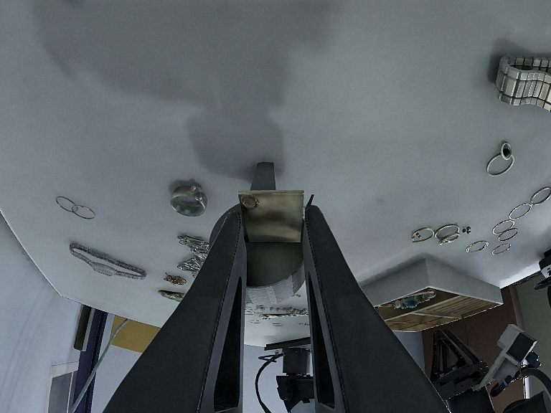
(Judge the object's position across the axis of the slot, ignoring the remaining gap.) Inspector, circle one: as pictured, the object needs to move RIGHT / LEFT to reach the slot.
Left

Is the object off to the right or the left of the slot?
It's off to the right.

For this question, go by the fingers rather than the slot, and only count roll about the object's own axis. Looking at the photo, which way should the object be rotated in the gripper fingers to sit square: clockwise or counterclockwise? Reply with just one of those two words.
counterclockwise

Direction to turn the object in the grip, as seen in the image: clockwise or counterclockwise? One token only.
counterclockwise

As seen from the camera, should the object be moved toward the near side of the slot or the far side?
far
